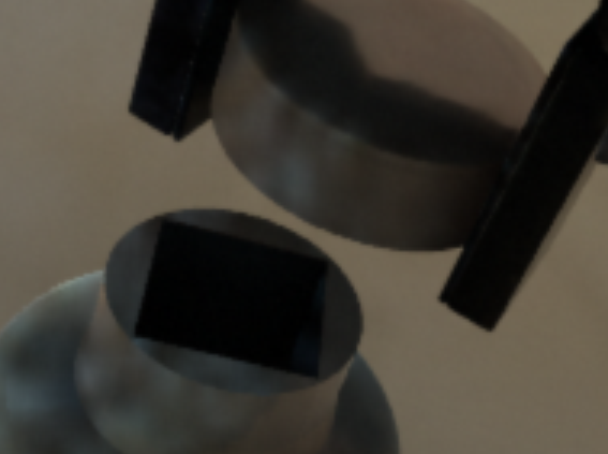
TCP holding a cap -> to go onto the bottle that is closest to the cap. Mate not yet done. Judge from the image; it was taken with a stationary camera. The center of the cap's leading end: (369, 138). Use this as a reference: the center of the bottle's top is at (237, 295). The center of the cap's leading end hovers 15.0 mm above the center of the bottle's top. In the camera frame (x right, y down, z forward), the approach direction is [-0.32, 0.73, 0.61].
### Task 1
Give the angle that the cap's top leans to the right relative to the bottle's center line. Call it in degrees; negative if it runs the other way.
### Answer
1
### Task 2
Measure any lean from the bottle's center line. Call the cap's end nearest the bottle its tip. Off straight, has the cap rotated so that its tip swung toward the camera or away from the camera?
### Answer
Away from the camera
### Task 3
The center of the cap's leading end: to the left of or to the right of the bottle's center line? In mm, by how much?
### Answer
Right, 9 mm
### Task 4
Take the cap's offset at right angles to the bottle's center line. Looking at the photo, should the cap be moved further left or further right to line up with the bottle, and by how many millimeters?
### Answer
Further left, 9 mm
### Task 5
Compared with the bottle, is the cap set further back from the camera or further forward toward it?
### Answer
Further back
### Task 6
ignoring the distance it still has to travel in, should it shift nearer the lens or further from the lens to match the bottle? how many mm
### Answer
nearer the lens, 18 mm
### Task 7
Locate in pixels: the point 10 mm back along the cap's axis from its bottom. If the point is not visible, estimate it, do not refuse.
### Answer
(394, 73)
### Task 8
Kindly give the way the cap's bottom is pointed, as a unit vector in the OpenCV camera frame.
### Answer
[-0.33, 0.70, 0.63]
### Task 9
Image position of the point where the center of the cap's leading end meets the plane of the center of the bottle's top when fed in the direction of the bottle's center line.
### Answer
(334, 230)
